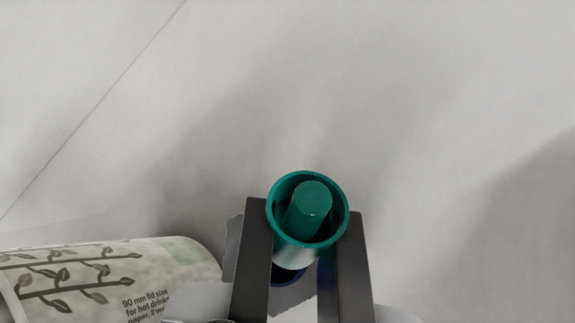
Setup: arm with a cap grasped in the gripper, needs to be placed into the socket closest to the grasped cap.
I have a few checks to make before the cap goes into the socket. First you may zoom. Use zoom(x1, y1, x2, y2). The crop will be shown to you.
zoom(220, 170, 350, 300)
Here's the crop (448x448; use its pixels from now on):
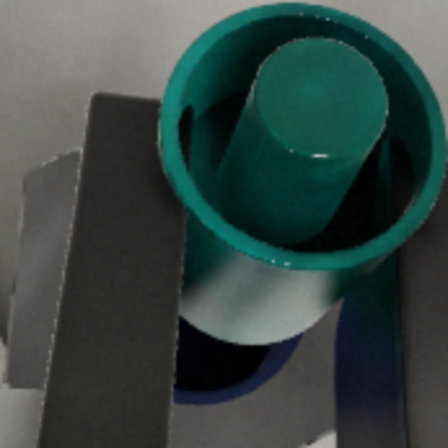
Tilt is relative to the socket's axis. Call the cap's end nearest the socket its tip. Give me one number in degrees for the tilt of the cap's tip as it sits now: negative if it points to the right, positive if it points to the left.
+5°
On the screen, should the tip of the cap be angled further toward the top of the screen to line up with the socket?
Yes
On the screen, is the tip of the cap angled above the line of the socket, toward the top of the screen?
No
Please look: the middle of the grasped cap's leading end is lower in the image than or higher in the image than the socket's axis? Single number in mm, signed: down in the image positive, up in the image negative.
0
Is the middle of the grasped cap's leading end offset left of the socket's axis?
No
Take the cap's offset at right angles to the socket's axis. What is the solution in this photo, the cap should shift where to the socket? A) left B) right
A
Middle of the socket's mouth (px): [198, 289]
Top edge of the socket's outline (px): [198, 190]
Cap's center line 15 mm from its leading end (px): [284, 174]
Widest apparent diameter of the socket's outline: 202 px
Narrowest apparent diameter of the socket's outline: 199 px
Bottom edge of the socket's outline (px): [197, 392]
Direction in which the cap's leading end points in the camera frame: [-0.16, 0.48, 0.86]
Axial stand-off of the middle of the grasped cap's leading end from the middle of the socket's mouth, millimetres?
Hard to tell when looking along the axis: roughly 21 to 39 mm. A side view would settle it.
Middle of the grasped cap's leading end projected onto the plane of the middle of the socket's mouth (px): [218, 294]
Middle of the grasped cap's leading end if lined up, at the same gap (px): [222, 243]
